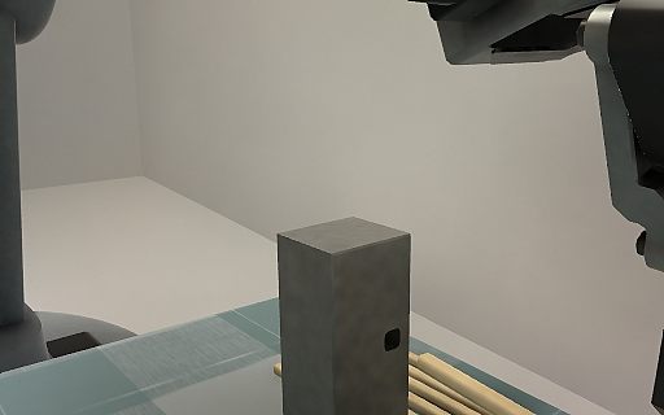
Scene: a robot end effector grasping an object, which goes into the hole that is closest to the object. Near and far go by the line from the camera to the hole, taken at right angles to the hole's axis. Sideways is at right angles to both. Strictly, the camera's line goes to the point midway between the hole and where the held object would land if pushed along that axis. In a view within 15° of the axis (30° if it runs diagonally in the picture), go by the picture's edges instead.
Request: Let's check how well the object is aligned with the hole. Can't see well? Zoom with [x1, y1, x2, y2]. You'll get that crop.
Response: [340, 245, 510, 415]
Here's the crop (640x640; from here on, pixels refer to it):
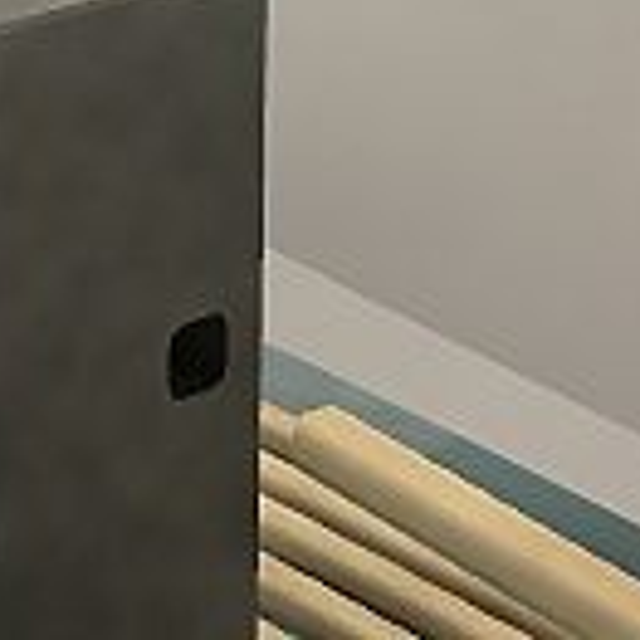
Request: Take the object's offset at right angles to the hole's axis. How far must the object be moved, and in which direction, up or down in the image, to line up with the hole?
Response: 2 mm up
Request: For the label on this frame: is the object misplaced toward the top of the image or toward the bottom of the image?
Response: Bottom
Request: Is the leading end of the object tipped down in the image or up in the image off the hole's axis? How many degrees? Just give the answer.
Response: up, 4°
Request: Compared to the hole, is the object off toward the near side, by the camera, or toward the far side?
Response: Toward the near side, 2 mm.
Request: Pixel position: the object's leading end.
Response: [311, 434]
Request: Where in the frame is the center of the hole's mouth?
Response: [198, 356]
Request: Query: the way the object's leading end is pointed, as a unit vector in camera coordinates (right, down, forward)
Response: [-0.59, -0.24, 0.77]
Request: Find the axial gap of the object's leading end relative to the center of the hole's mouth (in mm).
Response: 18 mm
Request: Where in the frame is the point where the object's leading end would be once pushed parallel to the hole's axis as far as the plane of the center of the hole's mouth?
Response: [179, 370]
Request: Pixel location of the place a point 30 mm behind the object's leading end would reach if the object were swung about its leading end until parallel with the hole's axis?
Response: [575, 563]
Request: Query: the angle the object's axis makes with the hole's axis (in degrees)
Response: 4°
